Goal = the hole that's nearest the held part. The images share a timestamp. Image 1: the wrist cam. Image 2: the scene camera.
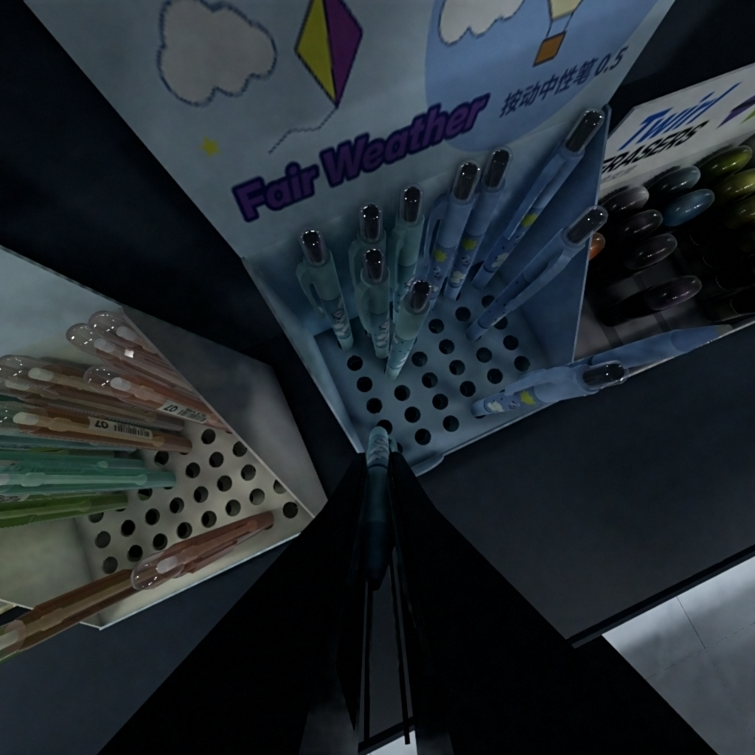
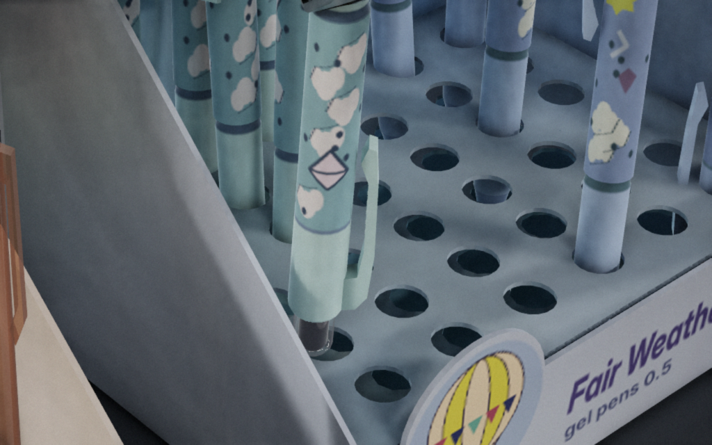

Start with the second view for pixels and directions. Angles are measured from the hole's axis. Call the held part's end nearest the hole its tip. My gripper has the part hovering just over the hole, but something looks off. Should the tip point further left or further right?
Further right.

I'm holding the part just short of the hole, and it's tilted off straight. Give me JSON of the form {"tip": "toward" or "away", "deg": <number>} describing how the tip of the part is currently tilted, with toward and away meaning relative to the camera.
{"tip": "away", "deg": 6}

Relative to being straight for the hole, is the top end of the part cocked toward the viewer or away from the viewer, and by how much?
Toward the viewer, 6°

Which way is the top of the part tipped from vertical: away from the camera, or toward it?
toward

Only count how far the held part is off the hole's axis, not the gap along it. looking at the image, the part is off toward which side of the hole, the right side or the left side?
the left side

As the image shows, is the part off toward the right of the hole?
No

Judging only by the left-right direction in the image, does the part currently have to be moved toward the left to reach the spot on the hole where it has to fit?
No

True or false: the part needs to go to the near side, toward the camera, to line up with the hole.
False
